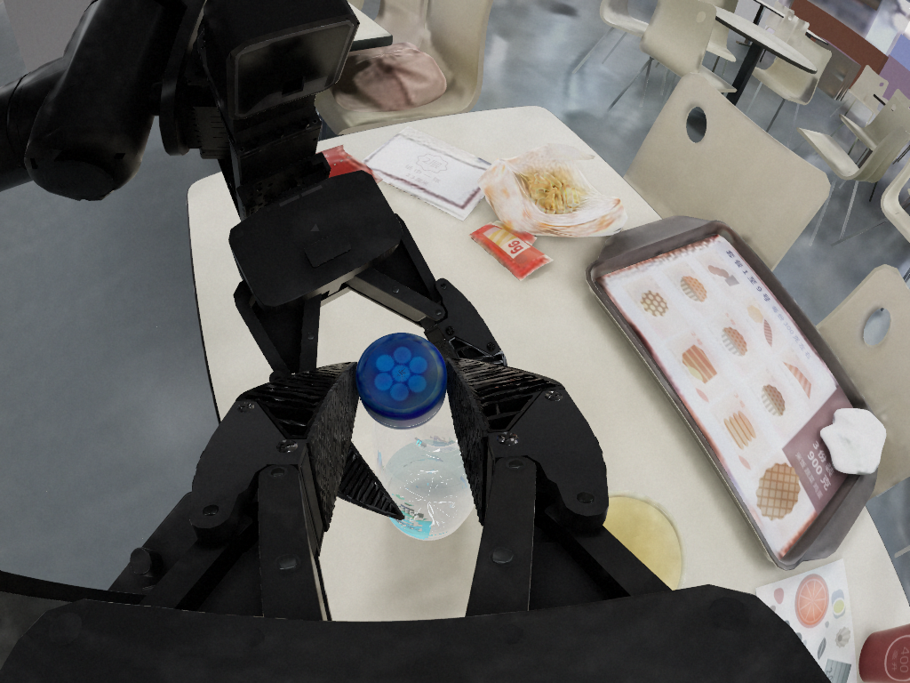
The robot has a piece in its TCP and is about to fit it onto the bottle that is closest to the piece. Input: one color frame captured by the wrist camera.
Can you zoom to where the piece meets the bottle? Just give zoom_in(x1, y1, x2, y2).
zoom_in(310, 310, 520, 520)
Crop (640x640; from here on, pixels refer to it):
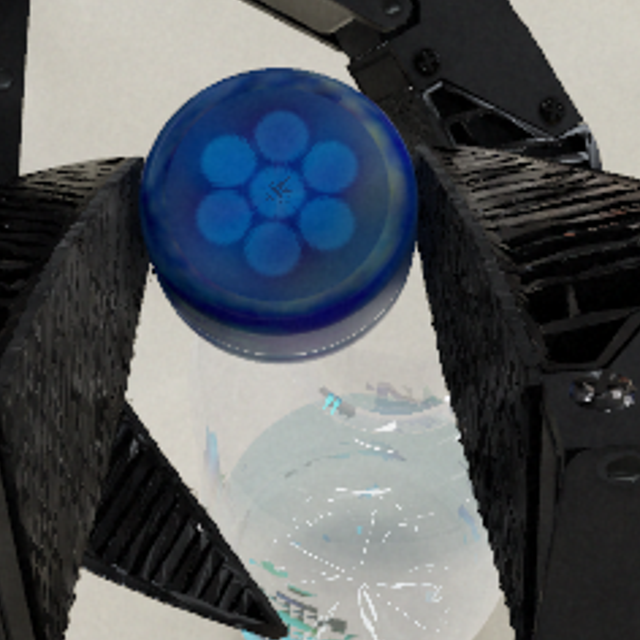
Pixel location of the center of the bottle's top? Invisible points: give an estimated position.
[400, 274]
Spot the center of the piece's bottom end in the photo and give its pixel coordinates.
[282, 235]
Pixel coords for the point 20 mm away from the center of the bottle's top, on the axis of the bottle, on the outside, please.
[410, 202]
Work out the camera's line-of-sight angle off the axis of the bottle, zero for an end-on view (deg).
24 degrees
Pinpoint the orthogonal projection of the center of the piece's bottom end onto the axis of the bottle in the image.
[405, 237]
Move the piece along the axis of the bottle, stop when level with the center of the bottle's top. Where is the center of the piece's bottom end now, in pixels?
[284, 273]
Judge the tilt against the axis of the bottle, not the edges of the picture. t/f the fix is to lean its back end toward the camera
false
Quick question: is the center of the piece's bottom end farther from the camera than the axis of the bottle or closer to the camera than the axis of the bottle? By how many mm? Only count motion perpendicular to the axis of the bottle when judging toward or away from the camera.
closer, 0.5 mm
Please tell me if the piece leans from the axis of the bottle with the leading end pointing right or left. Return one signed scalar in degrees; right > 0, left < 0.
0
